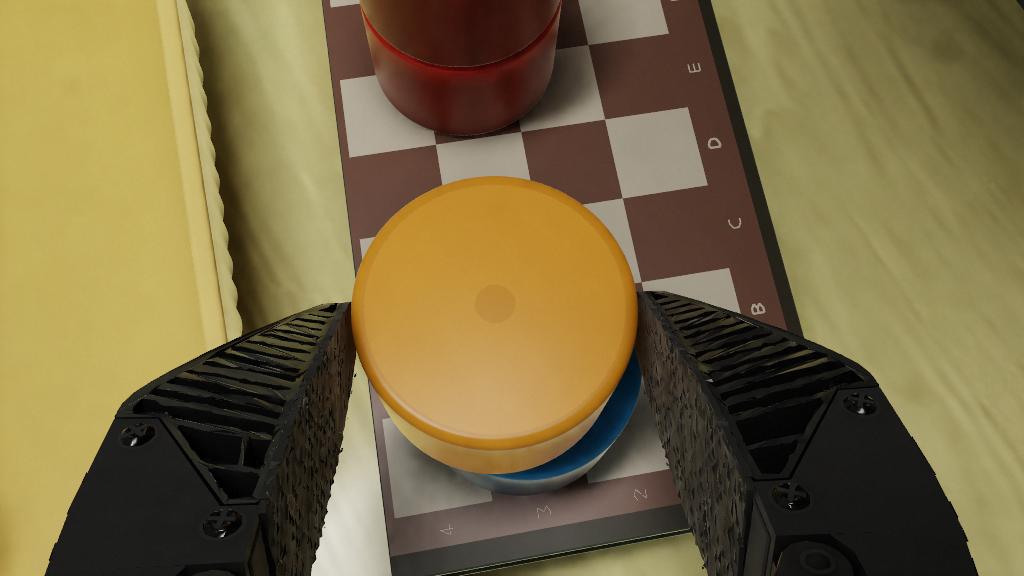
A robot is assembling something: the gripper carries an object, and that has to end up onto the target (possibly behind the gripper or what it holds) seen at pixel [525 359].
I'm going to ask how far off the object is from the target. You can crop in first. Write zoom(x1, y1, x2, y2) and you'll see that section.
zoom(190, 10, 750, 570)
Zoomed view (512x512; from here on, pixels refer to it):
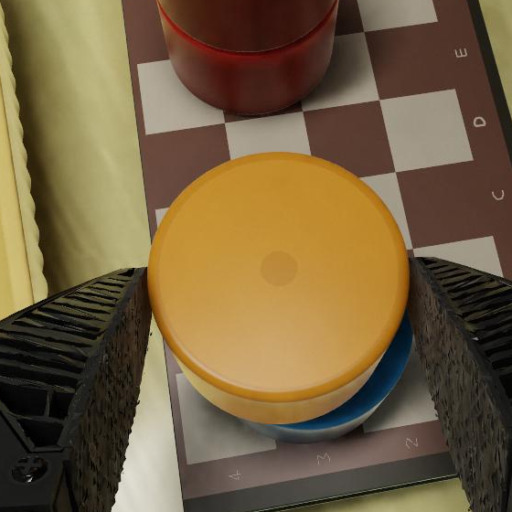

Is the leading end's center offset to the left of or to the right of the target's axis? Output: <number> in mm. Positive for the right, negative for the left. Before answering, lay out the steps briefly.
Leading end at (278, 314), target at (306, 319)
Gap along the axis ≈ 4.0 mm
Pushed straight on, it lands at (278, 318)
Its miss has a component of 28.6 px to the left
Scale that way ≈ 3.99 px/mm
Offset = 28.6 / 3.99 = 7.2 mm
Answer: -7.2

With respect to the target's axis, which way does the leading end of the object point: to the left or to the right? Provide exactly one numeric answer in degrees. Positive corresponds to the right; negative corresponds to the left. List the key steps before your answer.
Leading end at (278, 314)
30 mm back along its center line: (278, 278)
If it were straight, that would be at (279, 278)
The difference has a component of 0.4 px to the left
At about 4.71 px/mm, that's 0.4 / 4.71 = 0.1 mm
Its back end leans asin(0.1 / 30) = 0° that way
Answer: 0

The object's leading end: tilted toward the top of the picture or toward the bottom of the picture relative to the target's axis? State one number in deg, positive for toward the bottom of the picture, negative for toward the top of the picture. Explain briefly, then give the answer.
Leading end at (278, 314)
30 mm back along its center line: (278, 278)
If it were straight, that would be at (279, 278)
The difference has a component of 0.5 px toward the top of the picture
At about 4.5 px/mm, that's 0.5 / 4.5 = 0.1 mm
Its back end leans asin(0.1 / 30) = 0° that way
Answer: 0
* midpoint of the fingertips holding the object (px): (278, 270)
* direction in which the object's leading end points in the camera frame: [-0.02, 0.32, 0.95]
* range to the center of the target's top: 21.4 cm
